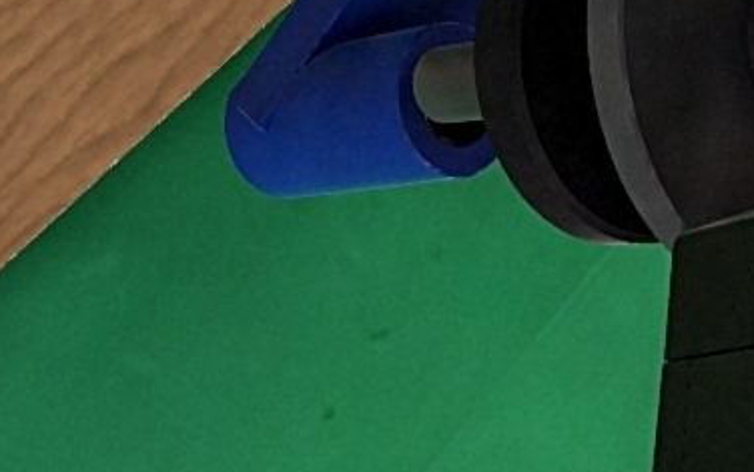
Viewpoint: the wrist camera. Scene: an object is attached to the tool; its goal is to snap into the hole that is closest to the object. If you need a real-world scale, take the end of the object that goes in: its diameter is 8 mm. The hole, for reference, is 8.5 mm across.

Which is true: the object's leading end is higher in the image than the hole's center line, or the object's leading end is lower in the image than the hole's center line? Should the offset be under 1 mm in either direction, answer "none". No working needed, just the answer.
Higher
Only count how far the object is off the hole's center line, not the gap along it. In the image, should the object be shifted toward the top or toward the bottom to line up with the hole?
Toward the bottom
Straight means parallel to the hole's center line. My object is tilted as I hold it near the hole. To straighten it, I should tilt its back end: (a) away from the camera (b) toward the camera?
a
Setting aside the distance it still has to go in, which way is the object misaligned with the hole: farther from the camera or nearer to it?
Nearer
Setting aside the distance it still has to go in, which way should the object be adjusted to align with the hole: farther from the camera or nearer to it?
Farther
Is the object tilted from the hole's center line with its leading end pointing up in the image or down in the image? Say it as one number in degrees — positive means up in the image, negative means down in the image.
1
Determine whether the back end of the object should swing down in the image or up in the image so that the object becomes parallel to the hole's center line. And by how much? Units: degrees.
1° up
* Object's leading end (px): (438, 85)
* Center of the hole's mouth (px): (457, 98)
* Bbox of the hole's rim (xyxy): [425, 58, 487, 138]
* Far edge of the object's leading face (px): (468, 81)
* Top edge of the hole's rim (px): (451, 58)
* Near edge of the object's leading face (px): (408, 89)
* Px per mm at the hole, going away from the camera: 7.0
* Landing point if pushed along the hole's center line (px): (419, 88)
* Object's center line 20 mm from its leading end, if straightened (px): (575, 66)
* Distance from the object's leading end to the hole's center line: 5.3 mm
